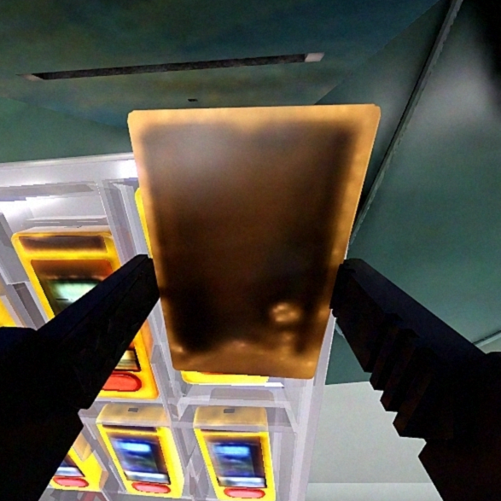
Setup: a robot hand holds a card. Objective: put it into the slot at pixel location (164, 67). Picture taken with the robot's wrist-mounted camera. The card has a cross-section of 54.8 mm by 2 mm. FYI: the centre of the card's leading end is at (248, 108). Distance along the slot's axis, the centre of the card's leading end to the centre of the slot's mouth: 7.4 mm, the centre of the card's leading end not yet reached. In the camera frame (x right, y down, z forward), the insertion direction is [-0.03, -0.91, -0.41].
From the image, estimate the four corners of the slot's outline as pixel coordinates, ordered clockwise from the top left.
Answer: (29, 73), (308, 53), (304, 61), (44, 79)
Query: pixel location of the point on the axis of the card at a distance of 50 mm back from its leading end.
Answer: (243, 296)
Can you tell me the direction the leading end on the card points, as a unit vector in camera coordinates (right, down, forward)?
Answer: [-0.01, -0.90, -0.44]
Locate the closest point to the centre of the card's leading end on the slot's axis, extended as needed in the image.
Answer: (169, 110)
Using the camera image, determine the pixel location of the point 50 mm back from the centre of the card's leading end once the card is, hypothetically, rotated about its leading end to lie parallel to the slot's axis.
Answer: (247, 299)
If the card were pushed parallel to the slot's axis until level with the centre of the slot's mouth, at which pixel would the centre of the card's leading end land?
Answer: (249, 64)
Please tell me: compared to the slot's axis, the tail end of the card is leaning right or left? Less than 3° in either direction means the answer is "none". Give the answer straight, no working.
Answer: none
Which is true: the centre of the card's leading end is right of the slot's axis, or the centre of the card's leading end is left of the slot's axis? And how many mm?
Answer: Right, 17 mm
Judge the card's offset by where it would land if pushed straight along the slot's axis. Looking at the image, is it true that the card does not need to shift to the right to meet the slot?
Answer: Yes
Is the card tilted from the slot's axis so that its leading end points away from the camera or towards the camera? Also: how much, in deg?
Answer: Towards, 2°
